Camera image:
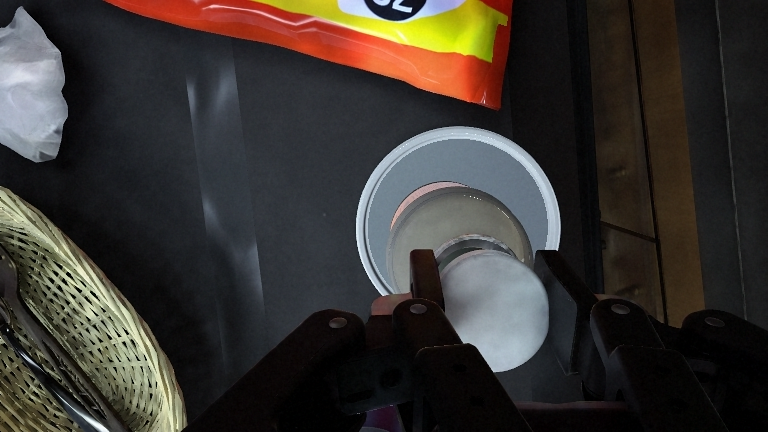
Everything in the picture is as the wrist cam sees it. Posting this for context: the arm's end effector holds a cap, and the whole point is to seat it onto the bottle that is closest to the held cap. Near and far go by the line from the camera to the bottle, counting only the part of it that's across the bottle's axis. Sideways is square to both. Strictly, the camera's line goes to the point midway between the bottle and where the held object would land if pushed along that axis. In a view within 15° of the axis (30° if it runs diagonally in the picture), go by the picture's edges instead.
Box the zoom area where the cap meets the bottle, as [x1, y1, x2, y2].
[400, 210, 590, 400]
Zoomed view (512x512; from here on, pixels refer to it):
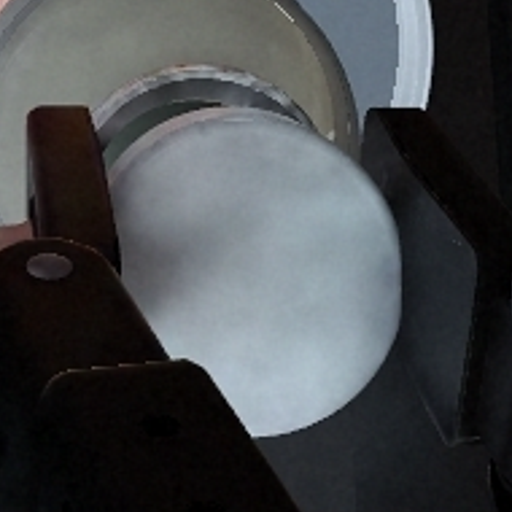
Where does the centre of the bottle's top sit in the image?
(204, 209)
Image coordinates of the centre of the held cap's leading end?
(233, 261)
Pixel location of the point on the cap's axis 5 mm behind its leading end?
(239, 270)
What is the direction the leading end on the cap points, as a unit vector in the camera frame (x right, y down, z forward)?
[0.05, -0.03, 1.00]
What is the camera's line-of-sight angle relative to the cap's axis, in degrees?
14
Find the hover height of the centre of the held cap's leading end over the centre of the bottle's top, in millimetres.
15.1
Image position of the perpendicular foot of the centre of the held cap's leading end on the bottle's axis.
(222, 241)
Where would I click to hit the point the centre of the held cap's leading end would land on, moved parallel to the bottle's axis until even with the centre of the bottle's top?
(213, 228)
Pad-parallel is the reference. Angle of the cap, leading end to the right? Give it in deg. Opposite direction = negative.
3
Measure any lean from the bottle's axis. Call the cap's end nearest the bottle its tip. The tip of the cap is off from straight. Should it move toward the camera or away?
toward
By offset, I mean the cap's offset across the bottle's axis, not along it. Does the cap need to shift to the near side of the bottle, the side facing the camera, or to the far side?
near
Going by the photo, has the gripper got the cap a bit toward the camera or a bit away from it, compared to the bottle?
A bit away from the camera, 2.6 mm.
